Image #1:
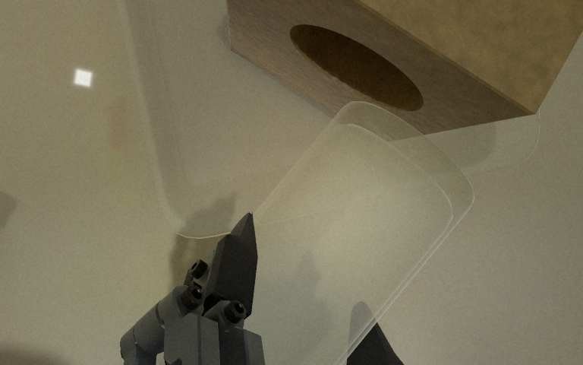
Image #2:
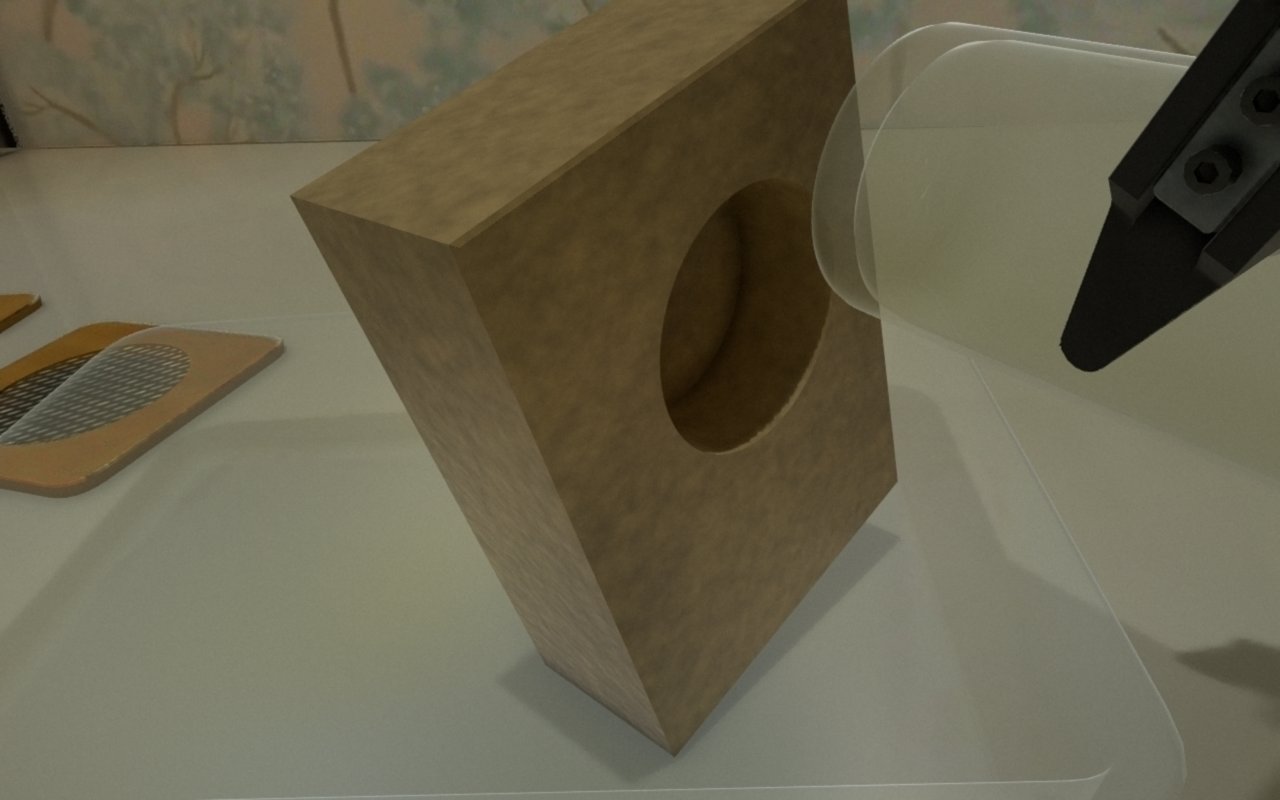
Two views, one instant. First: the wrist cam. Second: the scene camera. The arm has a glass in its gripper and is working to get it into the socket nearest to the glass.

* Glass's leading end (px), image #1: [411, 149]
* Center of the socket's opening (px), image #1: [354, 71]
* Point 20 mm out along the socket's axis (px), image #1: [332, 110]
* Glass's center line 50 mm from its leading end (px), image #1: [329, 247]
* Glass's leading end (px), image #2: [902, 171]
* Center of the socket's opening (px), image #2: [755, 321]
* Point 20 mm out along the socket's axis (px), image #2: [827, 342]
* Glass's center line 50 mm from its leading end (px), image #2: [1120, 234]
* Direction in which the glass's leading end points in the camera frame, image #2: [-0.61, -0.40, 0.69]
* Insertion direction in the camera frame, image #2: [-0.72, -0.29, 0.63]
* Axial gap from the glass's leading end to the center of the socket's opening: 22.1 mm
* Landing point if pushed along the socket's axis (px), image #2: [817, 159]
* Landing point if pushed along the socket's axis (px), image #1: [438, 100]
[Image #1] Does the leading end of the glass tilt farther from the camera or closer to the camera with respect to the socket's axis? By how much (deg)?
Farther, 1°
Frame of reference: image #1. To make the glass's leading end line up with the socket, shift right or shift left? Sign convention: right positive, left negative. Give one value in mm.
-36.3
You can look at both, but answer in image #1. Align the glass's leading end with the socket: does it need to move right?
No
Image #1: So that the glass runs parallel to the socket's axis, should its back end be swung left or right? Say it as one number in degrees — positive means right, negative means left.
10
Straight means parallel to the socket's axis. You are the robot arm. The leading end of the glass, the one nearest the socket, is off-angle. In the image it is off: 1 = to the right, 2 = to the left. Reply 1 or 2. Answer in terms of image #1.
1
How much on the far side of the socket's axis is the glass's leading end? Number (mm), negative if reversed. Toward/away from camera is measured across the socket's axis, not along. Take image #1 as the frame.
-18.6
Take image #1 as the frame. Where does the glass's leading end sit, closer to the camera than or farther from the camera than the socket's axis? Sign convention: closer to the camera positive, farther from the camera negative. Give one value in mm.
18.6
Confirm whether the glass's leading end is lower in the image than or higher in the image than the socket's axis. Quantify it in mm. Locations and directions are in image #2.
Higher, 39.7 mm
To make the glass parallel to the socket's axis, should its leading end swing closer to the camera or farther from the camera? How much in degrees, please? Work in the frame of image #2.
Closer, 7°
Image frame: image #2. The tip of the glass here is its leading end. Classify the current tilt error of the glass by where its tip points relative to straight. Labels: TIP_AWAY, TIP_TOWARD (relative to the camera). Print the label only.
TIP_AWAY
